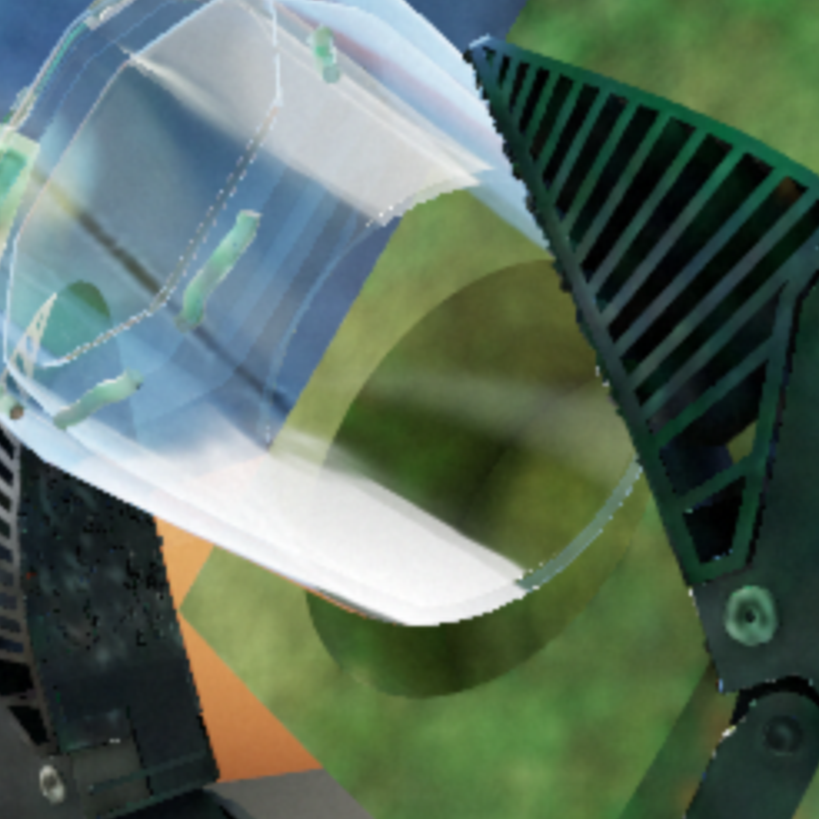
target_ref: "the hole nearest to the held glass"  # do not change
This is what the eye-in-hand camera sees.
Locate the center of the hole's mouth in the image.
(464, 465)
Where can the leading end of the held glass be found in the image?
(443, 383)
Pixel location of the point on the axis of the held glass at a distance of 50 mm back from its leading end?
(220, 232)
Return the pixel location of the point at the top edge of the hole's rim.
(591, 264)
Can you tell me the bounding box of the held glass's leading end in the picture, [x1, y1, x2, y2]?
[258, 170, 673, 625]
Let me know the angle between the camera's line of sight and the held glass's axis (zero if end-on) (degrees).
40°
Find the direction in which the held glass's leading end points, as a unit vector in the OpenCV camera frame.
[0.60, 0.40, 0.69]
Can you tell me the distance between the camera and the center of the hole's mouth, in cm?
17.0 cm
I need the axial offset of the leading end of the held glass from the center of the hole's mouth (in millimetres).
12 mm
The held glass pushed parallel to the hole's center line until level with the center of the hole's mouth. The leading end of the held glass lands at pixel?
(495, 417)
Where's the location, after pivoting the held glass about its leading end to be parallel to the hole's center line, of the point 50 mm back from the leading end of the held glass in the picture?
(181, 207)
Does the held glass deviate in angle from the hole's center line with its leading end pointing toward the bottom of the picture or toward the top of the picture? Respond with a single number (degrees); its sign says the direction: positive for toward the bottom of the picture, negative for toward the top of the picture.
0
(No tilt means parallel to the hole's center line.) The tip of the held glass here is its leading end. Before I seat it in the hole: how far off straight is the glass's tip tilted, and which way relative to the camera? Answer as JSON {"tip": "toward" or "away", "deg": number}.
{"tip": "away", "deg": 14}
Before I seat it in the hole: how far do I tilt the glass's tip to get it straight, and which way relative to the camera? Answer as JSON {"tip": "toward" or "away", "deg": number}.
{"tip": "toward", "deg": 14}
